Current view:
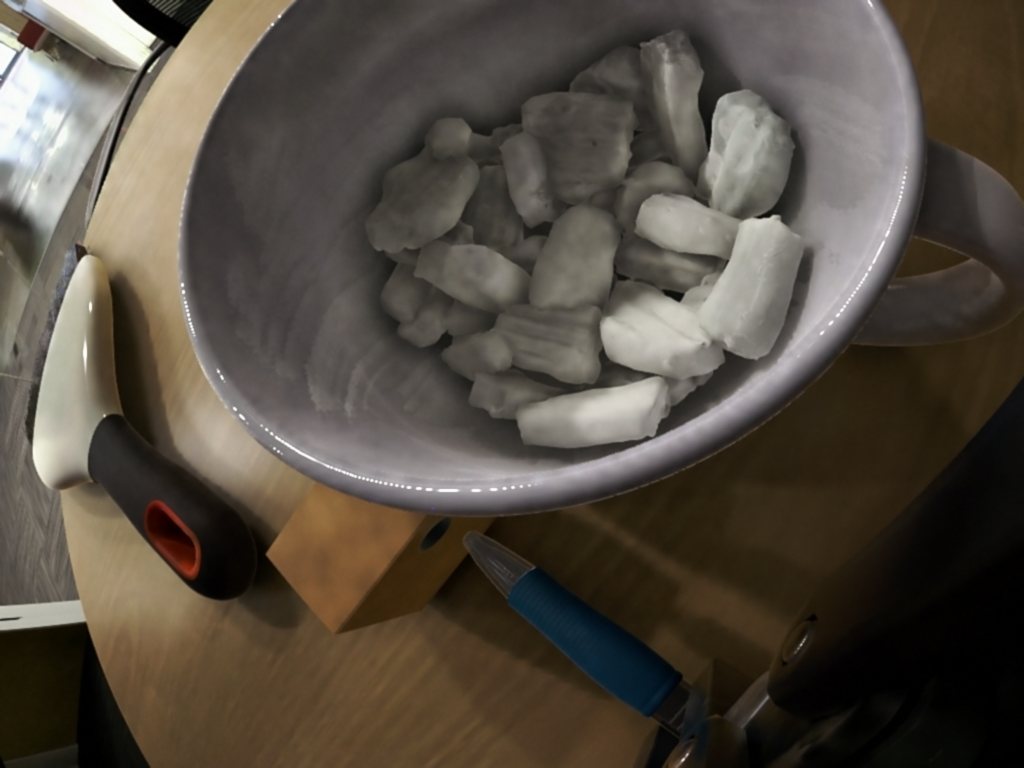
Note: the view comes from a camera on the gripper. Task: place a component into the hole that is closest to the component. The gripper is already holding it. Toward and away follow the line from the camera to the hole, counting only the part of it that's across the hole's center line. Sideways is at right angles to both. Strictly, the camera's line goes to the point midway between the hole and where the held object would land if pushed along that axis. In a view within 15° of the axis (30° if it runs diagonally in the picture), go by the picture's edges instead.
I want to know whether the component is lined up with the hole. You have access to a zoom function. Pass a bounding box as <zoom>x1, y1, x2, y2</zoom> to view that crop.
<zoom>370, 480, 560, 670</zoom>
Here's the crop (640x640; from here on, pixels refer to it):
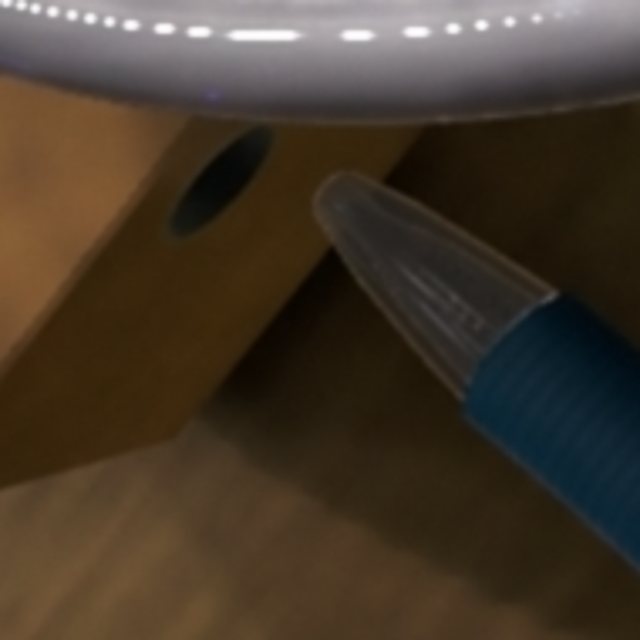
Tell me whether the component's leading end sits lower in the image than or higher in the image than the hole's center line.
higher
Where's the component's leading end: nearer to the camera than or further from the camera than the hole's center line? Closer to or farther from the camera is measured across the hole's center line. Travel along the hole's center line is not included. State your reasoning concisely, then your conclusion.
Leading end at (332, 191), hole at (222, 182)
Gap along the axis ≈ 5.5 mm
Pushed straight in, it lands at (272, 138)
Its miss has a component of 8.1 px further from the camera
Scale that way ≈ 4.47 px/mm
Offset = 8.1 / 4.47 = 1.8 mm
Answer: further
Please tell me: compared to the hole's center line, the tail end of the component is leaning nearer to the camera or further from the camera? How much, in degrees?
13° nearer
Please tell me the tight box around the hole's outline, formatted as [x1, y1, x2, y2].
[168, 125, 274, 238]
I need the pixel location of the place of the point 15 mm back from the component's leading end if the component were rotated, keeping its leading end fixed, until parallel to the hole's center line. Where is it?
(508, 338)
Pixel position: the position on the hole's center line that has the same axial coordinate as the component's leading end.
(283, 236)
